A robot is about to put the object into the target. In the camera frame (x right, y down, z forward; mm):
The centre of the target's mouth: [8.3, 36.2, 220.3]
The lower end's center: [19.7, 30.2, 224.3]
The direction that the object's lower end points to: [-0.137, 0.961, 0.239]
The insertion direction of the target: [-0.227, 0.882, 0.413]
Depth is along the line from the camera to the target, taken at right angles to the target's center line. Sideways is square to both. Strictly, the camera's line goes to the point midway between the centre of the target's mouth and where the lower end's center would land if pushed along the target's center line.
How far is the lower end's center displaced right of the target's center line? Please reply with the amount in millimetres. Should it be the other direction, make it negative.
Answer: 9
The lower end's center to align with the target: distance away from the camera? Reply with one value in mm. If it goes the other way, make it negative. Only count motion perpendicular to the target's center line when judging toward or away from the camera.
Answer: -8
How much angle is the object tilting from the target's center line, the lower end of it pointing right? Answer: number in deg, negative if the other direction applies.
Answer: 7.2
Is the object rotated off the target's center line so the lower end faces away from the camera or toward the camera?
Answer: Toward
